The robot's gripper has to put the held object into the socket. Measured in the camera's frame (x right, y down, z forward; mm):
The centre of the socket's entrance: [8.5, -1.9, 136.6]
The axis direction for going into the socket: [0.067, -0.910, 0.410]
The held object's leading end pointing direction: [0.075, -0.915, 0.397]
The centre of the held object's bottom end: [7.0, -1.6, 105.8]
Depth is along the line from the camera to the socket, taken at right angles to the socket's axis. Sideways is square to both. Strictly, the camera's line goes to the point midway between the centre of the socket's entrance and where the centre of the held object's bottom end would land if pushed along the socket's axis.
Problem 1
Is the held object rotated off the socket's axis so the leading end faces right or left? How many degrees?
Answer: Right, 0.5°
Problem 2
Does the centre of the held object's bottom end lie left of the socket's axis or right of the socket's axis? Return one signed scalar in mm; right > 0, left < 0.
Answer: 0.5
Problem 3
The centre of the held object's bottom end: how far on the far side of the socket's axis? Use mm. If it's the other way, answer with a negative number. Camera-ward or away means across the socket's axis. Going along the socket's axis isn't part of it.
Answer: -28.0
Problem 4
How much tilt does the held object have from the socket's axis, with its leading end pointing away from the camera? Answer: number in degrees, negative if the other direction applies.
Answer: -0.8
